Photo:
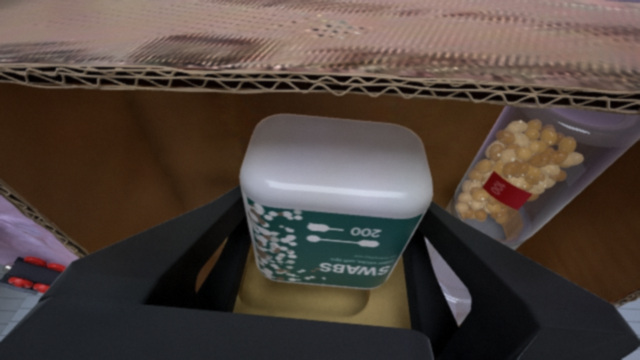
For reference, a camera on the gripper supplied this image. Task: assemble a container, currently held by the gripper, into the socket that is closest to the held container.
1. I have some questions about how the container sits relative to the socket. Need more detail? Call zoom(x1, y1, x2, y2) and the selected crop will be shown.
zoom(180, 100, 440, 360)
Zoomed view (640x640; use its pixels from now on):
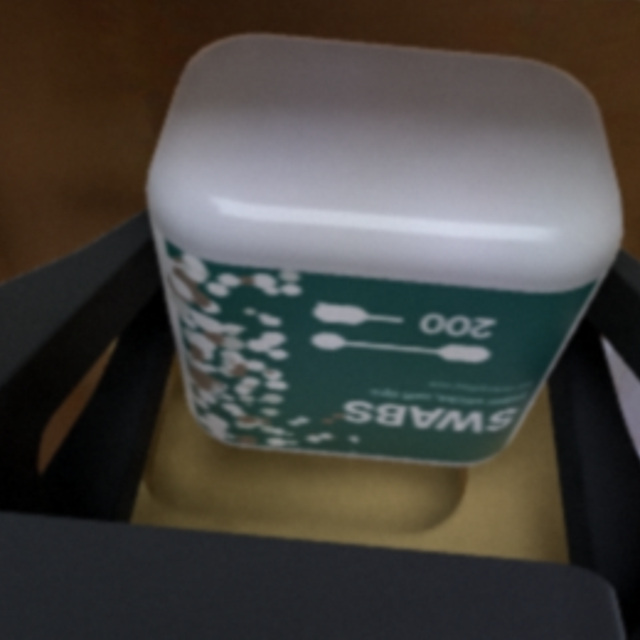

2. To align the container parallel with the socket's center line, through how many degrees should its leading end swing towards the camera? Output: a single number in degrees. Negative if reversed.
-1

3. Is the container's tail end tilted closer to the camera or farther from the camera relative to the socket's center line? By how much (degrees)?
1° farther

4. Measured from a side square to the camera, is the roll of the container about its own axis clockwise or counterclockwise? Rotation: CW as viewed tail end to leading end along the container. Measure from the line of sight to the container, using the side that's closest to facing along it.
counterclockwise

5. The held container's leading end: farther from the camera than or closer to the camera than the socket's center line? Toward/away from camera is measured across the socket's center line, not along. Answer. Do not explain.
farther

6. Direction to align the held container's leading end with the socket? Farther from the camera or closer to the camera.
closer

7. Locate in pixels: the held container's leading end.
[355, 355]

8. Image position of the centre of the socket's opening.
[307, 417]

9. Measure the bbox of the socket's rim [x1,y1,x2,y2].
[139, 321, 467, 534]

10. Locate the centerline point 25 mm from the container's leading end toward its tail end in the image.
[366, 282]

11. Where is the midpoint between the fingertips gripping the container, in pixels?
[370, 230]

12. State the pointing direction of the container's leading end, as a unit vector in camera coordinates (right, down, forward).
[-0.07, 0.66, 0.75]

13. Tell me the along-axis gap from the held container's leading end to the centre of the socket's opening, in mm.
11

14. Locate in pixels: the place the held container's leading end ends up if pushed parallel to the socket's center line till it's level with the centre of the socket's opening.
[354, 381]
